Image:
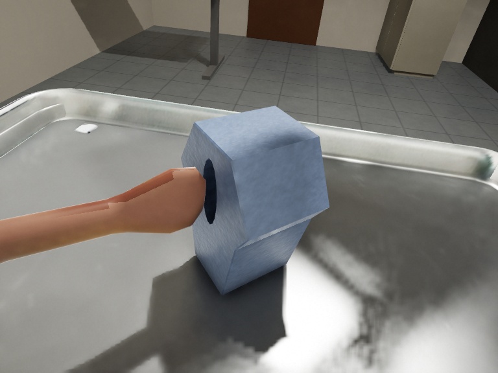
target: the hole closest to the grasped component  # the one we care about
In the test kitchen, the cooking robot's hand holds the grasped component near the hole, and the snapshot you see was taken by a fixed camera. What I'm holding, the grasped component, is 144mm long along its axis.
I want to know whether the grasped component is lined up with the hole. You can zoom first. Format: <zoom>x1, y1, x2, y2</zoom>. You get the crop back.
<zoom>0, 20, 310, 330</zoom>
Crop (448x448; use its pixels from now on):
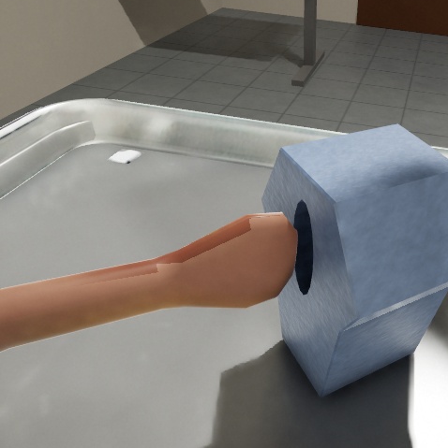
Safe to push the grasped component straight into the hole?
No. Swing the grasped component's rear end 5° down in the image and 3° away from the camera, pivoting on its leading end. Then push it straight in.
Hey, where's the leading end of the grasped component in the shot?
[294, 253]
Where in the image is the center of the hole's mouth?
[302, 250]
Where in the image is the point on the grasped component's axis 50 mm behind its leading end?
[102, 297]
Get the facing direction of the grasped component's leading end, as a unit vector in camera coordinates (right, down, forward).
[0.83, -0.19, 0.52]
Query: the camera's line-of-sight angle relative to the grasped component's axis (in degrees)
67°
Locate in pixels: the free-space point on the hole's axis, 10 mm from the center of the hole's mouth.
[271, 260]
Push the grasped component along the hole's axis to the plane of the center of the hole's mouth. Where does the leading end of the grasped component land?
[303, 250]
